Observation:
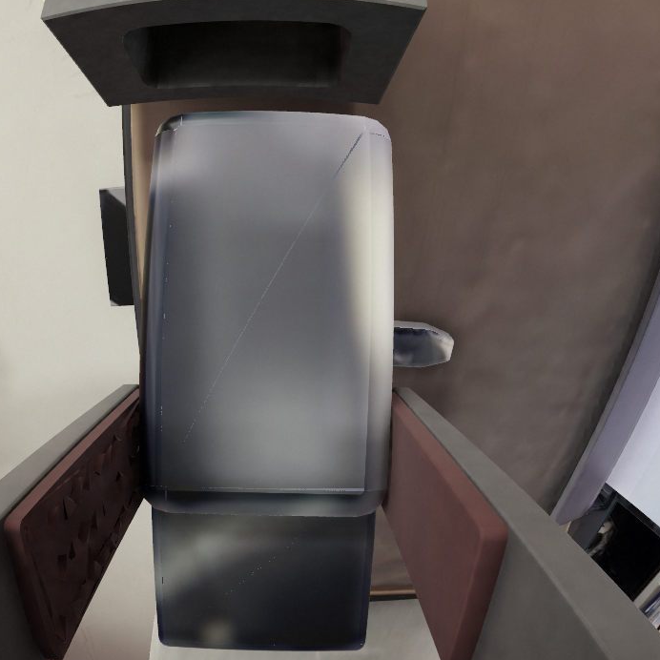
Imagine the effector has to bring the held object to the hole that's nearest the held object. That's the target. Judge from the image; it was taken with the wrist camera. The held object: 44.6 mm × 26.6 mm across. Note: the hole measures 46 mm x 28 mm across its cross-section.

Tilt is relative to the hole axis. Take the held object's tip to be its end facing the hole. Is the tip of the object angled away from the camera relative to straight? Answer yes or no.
yes
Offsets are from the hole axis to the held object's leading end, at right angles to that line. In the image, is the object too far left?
No
